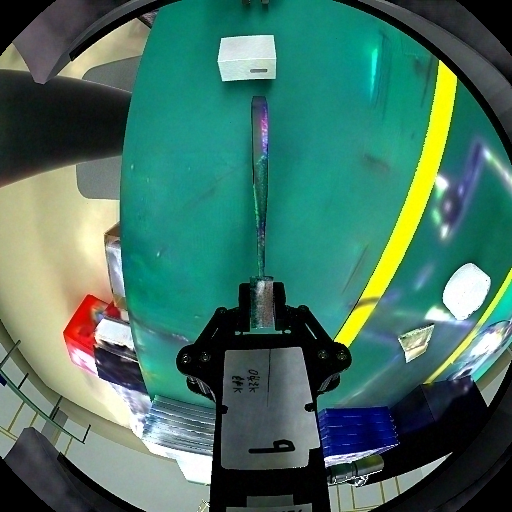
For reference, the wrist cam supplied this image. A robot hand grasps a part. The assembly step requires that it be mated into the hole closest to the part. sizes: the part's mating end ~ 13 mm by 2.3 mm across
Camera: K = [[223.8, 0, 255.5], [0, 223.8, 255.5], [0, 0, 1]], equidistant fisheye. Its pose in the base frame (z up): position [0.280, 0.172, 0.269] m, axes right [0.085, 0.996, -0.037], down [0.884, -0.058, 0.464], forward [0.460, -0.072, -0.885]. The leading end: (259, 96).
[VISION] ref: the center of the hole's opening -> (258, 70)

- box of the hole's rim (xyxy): [249, 68, 267, 72]
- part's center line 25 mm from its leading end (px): (259, 122)
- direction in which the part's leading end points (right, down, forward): [-0.01, -0.99, -0.12]
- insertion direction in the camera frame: [-0.01, -1.00, 0.06]
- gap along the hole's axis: 35.2 mm
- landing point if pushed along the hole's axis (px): (258, 70)
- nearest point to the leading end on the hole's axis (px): (259, 96)
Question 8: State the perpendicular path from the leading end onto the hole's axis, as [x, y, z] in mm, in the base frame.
[0.0, 0.2, 0.0]
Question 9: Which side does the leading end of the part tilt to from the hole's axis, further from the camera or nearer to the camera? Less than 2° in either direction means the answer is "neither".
nearer
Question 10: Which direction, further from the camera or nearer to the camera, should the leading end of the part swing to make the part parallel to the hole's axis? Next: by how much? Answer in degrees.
10.5° further
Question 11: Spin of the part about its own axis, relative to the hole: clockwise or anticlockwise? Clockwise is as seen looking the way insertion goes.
clockwise
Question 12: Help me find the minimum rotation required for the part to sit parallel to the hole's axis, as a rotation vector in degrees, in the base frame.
[-1, -10, 0]
